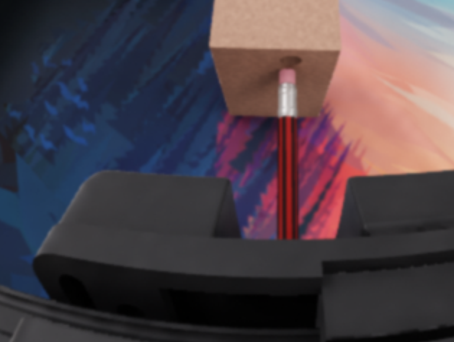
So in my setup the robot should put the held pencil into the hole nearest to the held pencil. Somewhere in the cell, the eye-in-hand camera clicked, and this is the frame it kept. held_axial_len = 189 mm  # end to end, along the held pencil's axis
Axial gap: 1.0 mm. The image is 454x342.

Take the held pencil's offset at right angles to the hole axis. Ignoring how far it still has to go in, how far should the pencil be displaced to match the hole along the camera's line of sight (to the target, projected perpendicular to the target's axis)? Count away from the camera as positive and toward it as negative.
-8.7 mm
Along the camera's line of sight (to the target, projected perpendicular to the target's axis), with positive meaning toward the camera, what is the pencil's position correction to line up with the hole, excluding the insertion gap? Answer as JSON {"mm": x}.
{"mm": 8.7}
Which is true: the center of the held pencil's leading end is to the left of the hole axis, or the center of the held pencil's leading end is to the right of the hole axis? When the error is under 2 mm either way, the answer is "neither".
neither
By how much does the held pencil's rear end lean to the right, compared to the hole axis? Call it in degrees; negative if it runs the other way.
1
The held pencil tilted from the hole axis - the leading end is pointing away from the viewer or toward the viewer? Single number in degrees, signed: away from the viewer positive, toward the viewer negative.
0
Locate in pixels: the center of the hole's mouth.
(291, 60)
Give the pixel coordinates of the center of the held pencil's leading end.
(287, 71)
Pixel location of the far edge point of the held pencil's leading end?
(287, 74)
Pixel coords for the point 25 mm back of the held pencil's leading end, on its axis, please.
(287, 125)
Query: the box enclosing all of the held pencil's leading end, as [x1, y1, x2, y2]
[279, 67, 295, 74]
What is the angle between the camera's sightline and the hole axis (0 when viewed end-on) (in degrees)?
64 degrees
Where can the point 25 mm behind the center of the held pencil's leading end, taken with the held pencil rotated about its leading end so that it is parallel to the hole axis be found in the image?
(286, 125)
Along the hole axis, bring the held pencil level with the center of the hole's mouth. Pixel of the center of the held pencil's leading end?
(287, 68)
